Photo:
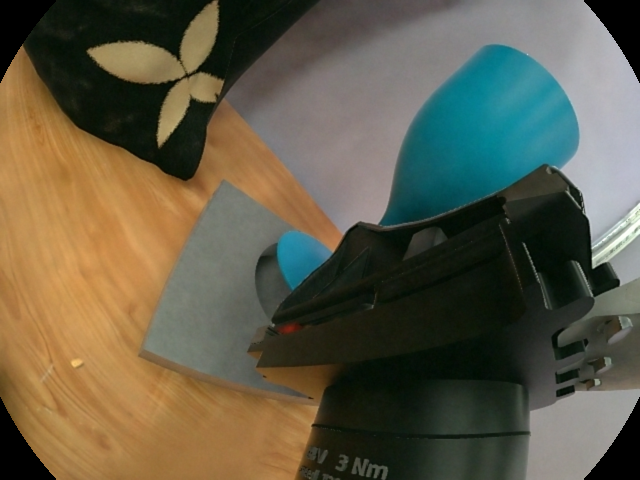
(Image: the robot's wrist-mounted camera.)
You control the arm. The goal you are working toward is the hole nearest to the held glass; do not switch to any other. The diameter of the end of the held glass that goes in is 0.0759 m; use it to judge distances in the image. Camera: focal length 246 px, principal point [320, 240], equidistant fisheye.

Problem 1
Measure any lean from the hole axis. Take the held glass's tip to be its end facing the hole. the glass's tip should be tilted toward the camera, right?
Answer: no
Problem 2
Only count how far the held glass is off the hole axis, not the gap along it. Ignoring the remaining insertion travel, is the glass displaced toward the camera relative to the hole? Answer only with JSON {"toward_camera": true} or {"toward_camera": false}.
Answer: {"toward_camera": true}
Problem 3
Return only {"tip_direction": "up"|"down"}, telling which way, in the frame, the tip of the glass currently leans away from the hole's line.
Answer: {"tip_direction": "down"}
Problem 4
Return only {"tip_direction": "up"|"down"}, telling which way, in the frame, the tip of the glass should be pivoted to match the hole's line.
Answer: {"tip_direction": "up"}
